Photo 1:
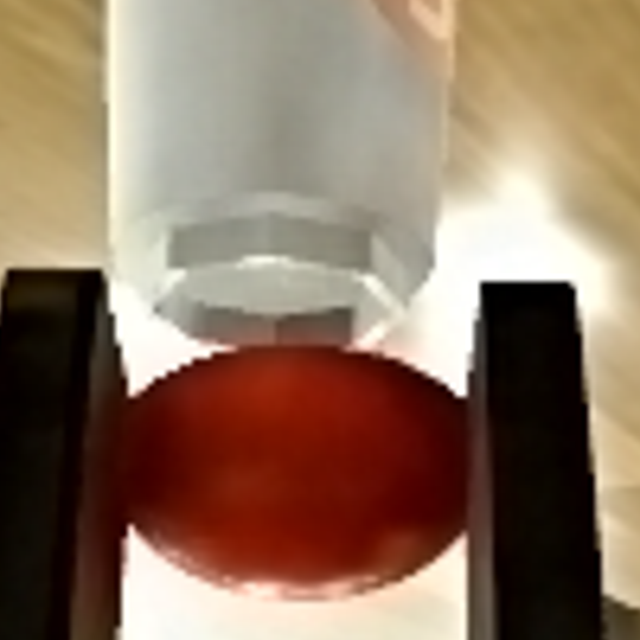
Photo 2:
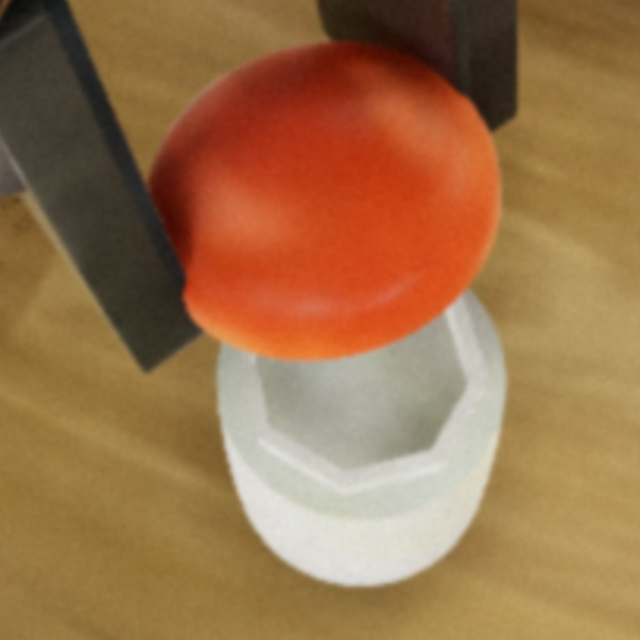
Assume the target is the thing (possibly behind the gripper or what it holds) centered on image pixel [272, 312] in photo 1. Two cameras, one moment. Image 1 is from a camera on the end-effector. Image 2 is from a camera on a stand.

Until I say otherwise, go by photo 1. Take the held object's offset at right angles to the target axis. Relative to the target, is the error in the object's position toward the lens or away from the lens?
Toward the lens
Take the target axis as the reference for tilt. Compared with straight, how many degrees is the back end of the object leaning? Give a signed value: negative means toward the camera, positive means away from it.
-14°
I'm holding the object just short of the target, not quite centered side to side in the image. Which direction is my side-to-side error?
Rightward.
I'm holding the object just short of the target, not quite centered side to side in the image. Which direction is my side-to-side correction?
Leftward.
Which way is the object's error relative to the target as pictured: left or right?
Right
